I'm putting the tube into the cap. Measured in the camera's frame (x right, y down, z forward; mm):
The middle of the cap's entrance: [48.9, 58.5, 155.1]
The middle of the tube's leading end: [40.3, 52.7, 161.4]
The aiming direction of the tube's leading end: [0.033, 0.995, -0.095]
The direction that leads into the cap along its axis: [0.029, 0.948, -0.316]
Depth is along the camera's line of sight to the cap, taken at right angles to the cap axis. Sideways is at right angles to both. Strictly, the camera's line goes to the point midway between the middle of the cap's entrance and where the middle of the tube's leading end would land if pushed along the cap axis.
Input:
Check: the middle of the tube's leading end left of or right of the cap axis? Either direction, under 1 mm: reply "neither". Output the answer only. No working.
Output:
Left

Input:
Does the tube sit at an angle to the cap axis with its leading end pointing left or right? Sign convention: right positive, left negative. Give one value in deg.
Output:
-3

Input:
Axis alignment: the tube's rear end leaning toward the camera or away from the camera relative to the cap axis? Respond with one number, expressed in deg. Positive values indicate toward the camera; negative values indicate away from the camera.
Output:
+13

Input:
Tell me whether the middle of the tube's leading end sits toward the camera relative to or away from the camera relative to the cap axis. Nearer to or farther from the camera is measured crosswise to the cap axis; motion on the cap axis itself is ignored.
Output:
Away
